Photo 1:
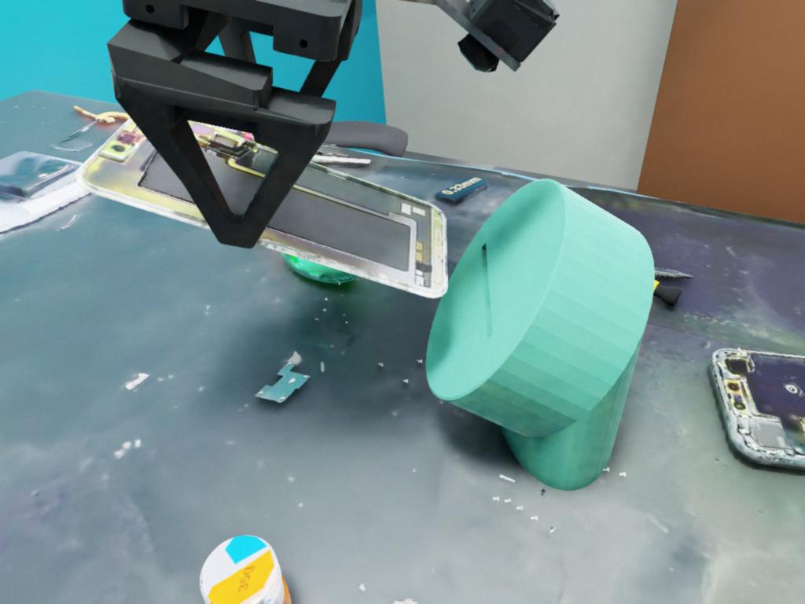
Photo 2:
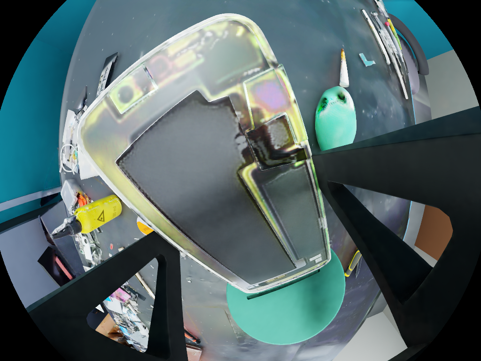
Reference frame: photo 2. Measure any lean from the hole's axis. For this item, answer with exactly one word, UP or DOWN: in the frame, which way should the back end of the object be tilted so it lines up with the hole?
DOWN
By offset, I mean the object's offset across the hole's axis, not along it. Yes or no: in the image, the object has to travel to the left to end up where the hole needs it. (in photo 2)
Yes
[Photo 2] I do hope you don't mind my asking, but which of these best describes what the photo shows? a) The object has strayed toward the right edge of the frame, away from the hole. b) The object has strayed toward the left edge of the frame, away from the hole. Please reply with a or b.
a
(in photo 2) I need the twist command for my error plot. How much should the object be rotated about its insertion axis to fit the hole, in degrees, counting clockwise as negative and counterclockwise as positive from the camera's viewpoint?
2°
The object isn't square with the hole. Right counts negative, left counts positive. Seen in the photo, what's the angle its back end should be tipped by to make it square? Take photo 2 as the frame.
-4°
